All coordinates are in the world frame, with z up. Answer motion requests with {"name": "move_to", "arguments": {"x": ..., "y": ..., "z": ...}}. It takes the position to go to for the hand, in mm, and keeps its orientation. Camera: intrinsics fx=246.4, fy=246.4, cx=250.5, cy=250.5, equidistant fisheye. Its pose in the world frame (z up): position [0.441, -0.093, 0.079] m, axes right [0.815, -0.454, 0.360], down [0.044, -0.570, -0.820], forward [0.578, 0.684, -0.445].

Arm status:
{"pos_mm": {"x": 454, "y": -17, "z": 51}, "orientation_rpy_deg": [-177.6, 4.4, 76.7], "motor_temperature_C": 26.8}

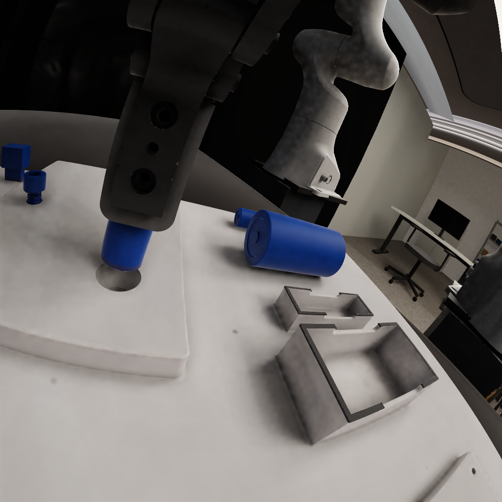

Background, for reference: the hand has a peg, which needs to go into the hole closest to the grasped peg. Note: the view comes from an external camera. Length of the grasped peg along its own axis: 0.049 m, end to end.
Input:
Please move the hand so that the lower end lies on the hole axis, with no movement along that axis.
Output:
{"name": "move_to", "arguments": {"x": 453, "y": -22, "z": 51}}
